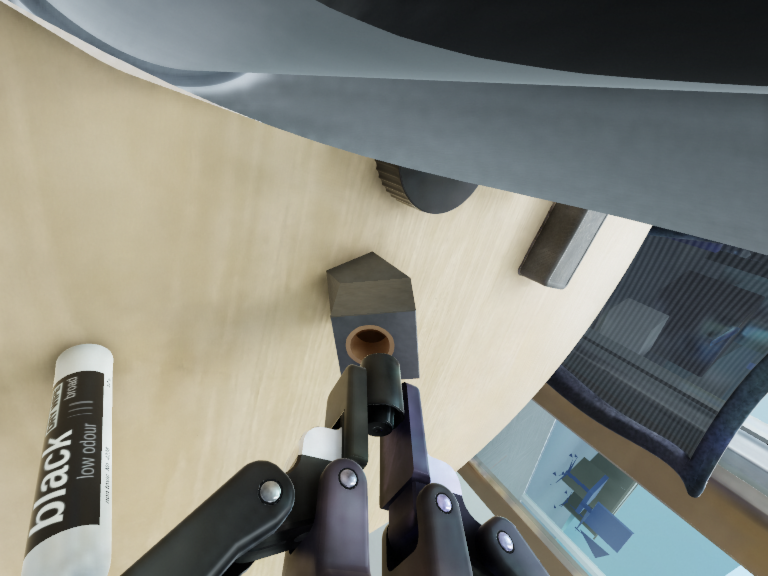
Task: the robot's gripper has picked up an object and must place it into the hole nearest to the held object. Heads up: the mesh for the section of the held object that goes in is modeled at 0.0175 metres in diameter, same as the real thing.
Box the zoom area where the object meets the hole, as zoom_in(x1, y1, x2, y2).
zoom_in(280, 270, 470, 460)
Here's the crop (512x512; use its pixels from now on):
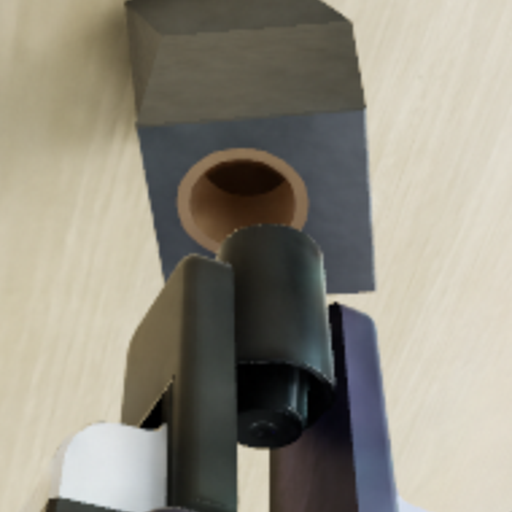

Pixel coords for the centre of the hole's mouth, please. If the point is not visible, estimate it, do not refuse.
(242, 204)

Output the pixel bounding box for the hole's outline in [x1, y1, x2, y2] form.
[189, 159, 295, 248]

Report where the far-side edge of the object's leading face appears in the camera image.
(267, 290)

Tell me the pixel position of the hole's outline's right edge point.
(296, 207)

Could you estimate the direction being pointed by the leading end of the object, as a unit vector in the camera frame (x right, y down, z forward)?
[0.02, -0.61, 0.79]

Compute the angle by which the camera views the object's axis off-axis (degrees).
50.7 deg

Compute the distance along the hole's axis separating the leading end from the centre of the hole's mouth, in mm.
20.9 mm

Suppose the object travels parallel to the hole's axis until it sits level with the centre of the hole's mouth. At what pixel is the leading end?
(271, 179)

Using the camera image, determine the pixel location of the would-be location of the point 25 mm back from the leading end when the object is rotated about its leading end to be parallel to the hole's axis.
(266, 385)

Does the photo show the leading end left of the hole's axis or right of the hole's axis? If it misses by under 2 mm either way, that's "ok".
right

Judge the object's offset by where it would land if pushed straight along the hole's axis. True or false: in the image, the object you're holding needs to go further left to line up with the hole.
True

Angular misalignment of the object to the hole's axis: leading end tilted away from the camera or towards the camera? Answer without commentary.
towards

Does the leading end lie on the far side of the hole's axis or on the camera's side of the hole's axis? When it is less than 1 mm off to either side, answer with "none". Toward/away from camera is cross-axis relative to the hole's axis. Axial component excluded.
camera's side
